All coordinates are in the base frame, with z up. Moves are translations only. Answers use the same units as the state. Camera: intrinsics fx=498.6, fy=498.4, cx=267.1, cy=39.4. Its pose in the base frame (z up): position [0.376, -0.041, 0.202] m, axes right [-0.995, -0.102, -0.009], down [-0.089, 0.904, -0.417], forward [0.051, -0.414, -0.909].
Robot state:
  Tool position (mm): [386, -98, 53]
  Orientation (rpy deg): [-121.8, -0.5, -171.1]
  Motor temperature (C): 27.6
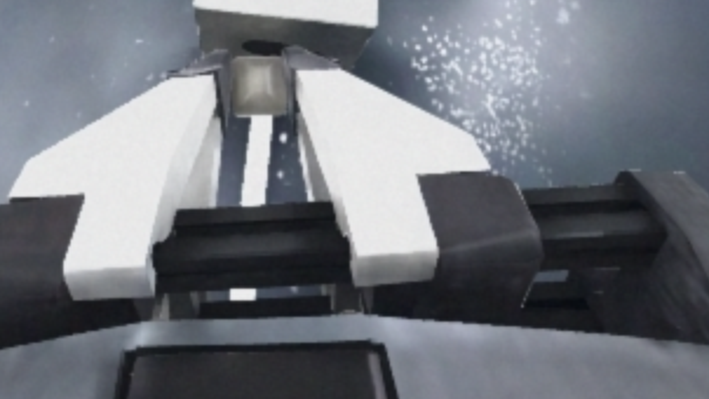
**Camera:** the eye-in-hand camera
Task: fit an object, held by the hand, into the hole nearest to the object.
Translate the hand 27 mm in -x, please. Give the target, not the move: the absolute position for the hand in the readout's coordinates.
[359, -98, 53]
